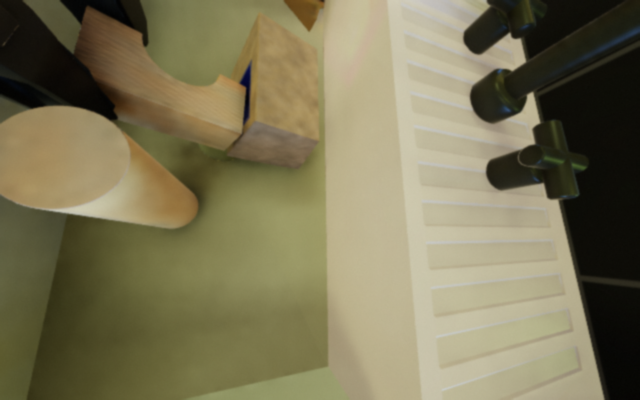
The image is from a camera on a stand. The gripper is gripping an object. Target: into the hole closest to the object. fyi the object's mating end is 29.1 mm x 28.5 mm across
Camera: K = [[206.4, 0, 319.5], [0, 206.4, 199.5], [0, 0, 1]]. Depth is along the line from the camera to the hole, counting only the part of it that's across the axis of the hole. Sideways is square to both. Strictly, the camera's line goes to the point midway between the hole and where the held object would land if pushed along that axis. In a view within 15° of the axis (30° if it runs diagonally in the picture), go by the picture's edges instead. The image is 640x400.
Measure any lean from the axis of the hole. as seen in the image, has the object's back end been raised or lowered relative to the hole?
it's been raised.

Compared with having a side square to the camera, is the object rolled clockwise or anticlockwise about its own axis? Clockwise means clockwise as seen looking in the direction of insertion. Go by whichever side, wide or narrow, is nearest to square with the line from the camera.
Anticlockwise

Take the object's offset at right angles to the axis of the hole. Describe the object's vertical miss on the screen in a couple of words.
Too far down

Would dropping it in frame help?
No

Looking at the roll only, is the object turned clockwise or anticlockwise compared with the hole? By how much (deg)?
1° anticlockwise

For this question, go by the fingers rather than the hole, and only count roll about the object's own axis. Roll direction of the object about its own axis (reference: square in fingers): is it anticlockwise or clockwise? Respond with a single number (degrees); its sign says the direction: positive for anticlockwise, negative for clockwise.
-2

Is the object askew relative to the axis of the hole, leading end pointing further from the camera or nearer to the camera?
Further

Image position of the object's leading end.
[234, 121]

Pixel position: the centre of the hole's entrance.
[240, 103]

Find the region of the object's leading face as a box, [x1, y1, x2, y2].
[224, 87, 246, 151]

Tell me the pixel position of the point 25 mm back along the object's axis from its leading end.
[186, 102]

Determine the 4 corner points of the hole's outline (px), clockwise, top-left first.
[250, 63], [248, 116], [232, 138], [234, 93]

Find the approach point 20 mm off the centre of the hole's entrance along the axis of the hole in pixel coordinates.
[202, 90]

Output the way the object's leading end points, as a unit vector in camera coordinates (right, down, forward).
[0.74, 0.14, 0.66]

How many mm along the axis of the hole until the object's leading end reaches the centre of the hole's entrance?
1.9 mm

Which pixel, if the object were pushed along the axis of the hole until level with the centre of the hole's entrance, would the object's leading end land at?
[238, 122]
